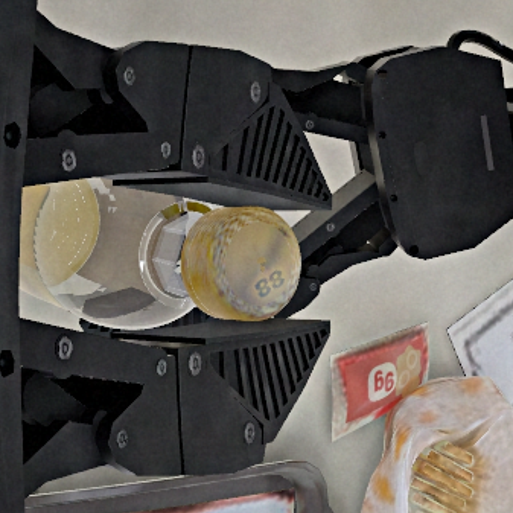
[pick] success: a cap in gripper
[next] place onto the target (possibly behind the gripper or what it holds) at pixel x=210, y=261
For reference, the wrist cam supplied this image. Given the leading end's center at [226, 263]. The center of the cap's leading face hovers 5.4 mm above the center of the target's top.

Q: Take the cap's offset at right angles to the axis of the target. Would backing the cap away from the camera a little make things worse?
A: Yes

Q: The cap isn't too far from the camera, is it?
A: Yes, it is.

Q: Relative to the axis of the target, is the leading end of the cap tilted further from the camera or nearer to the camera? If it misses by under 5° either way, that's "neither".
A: neither

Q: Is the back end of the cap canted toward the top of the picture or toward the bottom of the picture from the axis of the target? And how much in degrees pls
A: 5° up
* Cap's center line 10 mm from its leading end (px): [245, 263]
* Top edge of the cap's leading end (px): [234, 208]
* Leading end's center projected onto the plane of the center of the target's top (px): [217, 261]
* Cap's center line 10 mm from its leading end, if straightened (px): [244, 266]
